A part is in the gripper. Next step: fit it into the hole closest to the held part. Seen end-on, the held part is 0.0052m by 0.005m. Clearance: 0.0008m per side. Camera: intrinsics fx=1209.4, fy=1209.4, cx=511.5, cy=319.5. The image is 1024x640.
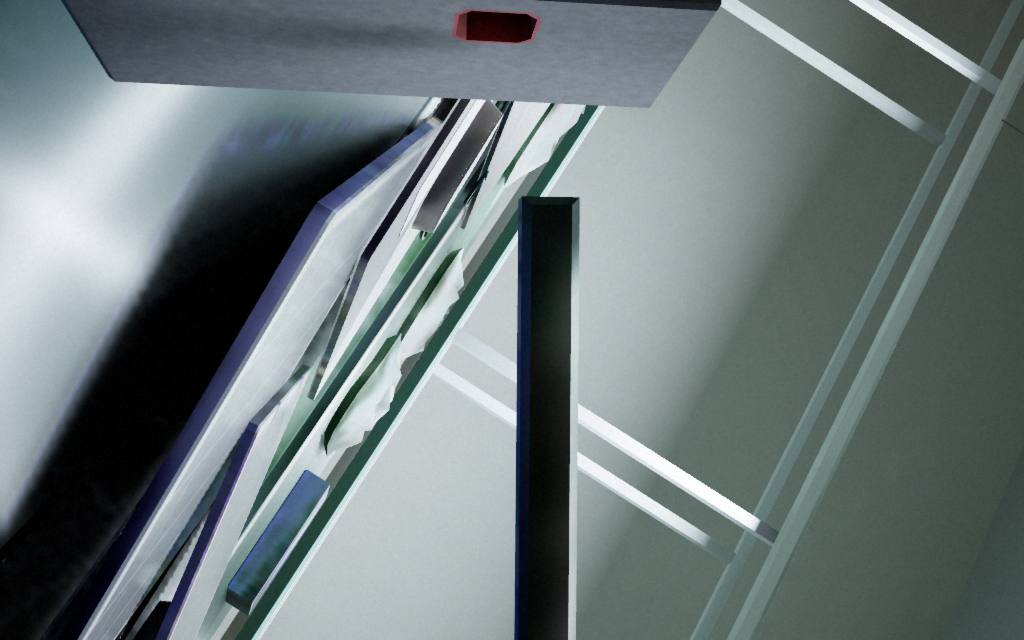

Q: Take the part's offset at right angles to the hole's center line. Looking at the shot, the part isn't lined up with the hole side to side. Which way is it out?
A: Right
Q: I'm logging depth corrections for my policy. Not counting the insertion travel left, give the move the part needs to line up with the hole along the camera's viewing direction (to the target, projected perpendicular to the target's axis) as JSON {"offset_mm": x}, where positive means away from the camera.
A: {"offset_mm": -4}
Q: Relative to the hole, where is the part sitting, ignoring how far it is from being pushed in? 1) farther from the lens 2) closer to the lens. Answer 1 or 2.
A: 1
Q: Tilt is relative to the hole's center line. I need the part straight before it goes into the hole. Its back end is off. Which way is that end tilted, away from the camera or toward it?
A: Away from the camera.
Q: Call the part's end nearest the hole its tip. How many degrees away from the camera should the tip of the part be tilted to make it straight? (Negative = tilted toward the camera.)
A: 9°
